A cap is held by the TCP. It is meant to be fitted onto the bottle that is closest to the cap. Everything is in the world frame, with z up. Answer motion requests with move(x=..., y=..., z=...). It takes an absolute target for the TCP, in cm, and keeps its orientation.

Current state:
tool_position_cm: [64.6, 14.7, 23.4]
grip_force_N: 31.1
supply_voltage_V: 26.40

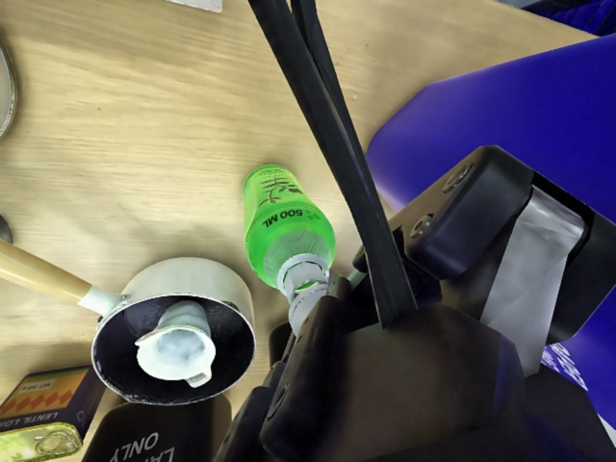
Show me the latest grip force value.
31.1 N
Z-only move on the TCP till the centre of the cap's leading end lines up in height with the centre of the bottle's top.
move(x=64.6, y=14.7, z=22.5)
